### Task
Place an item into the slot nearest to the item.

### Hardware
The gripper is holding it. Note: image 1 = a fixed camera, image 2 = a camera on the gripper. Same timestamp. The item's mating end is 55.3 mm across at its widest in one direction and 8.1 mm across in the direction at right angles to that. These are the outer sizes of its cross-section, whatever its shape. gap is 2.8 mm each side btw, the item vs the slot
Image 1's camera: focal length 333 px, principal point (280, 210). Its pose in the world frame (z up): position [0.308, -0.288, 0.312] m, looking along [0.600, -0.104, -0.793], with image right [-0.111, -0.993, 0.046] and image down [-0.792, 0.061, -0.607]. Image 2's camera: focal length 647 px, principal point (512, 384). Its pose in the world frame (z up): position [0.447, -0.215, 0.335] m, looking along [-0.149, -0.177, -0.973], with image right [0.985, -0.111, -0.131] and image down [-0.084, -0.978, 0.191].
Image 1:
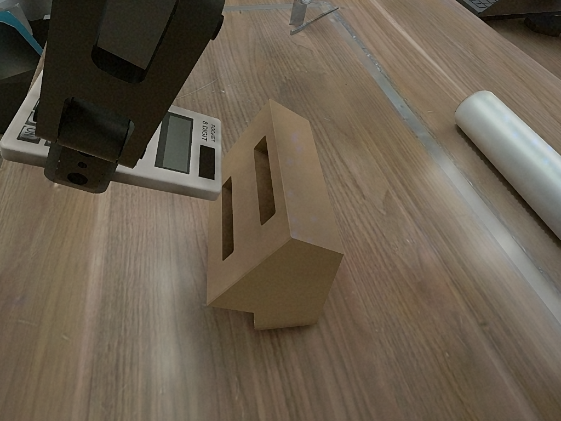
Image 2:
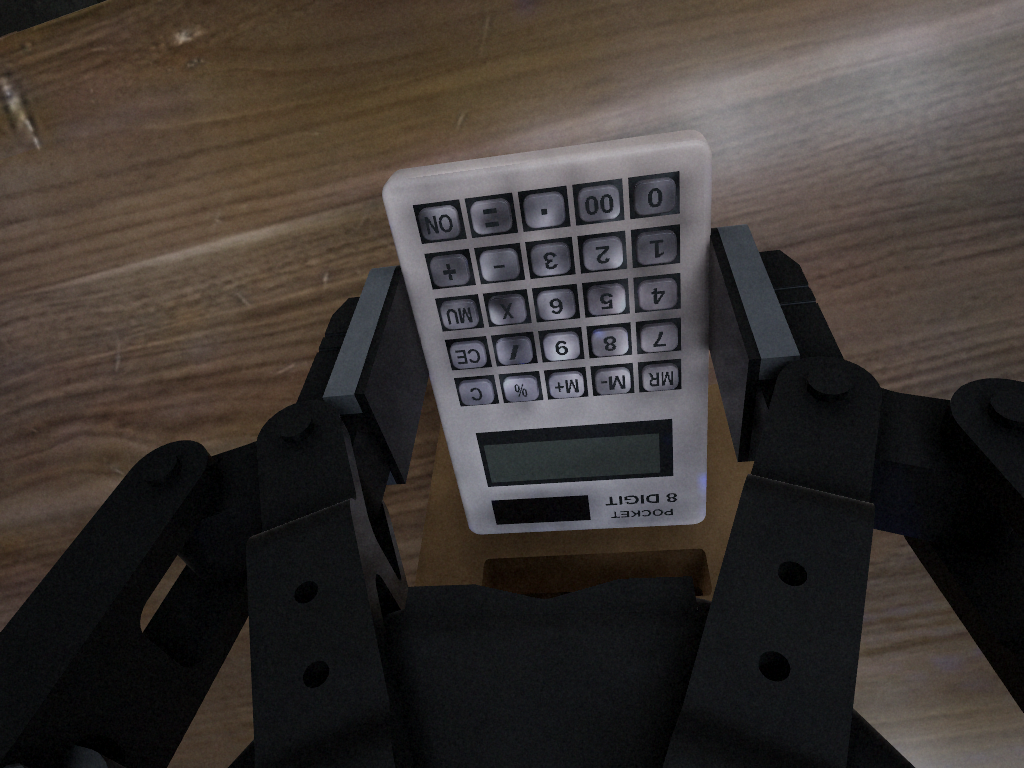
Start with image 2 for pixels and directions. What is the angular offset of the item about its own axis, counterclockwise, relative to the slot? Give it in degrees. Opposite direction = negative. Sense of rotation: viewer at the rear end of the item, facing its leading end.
-0.4

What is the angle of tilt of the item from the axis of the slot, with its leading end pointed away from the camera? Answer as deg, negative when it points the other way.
-10.6

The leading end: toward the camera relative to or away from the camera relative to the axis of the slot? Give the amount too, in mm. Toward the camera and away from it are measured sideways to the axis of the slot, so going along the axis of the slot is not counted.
toward, 0.4 mm
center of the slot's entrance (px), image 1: (263, 177)
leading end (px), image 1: (219, 157)
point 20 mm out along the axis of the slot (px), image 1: (232, 164)
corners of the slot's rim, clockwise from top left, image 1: (265, 134), (276, 213), (260, 226), (253, 148)
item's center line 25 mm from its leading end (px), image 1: (171, 145)
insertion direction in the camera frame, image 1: [0.80, 0.29, 0.53]
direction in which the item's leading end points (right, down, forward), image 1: [0.89, 0.19, 0.41]
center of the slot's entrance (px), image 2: (592, 576)
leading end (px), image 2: (584, 519)
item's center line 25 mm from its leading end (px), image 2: (574, 438)
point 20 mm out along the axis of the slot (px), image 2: (586, 536)
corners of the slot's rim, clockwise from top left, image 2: (484, 559), (704, 548), (713, 595), (480, 604)
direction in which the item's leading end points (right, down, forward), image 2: [0.15, 0.82, 0.55]
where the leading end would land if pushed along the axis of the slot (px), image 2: (593, 577)
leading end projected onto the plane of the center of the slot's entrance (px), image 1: (263, 176)
